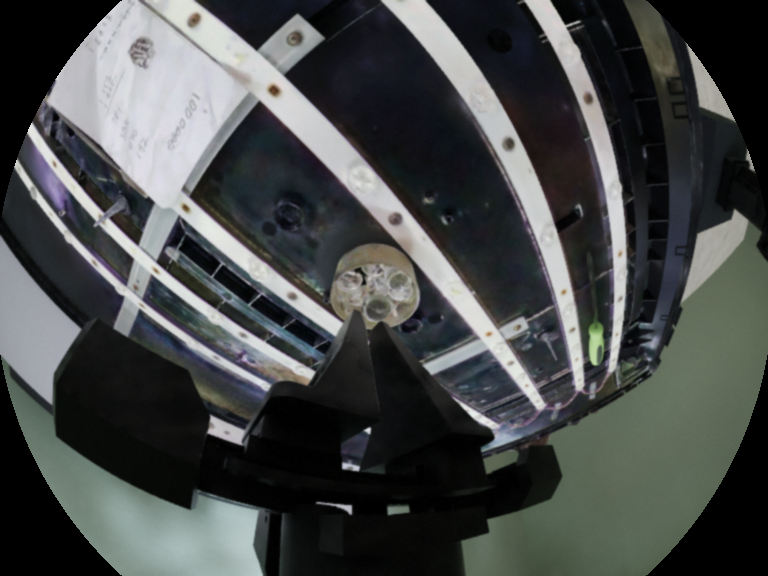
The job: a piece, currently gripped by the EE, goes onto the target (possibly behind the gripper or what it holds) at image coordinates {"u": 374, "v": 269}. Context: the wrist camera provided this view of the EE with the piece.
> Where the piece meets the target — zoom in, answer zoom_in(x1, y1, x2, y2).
zoom_in(330, 240, 430, 340)
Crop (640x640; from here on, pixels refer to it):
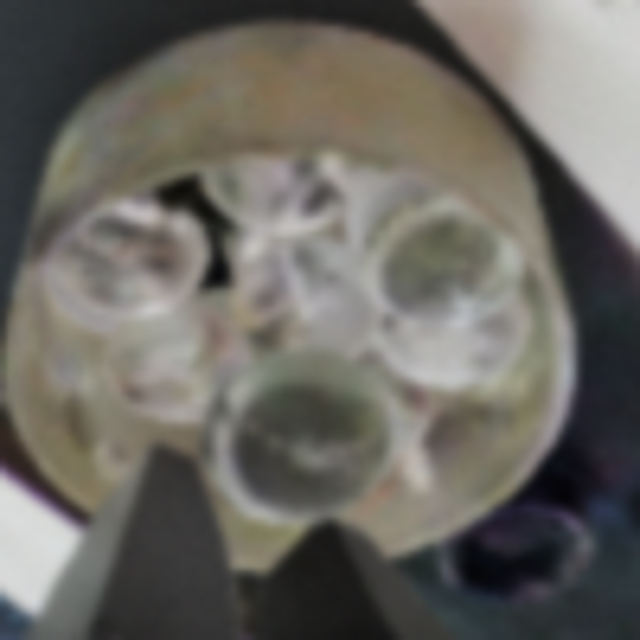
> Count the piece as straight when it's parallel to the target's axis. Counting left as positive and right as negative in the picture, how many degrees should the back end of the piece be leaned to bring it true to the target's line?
8°
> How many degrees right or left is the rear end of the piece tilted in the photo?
8° right.
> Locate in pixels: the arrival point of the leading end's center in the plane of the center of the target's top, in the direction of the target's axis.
[293, 185]
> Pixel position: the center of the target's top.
[283, 185]
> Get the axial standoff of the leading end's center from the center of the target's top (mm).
32
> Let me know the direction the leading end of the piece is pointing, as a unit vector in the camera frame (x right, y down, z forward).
[-0.17, -0.48, 0.86]
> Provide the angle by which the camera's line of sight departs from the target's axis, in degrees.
37
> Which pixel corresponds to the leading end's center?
[298, 430]
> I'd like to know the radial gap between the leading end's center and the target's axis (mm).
1
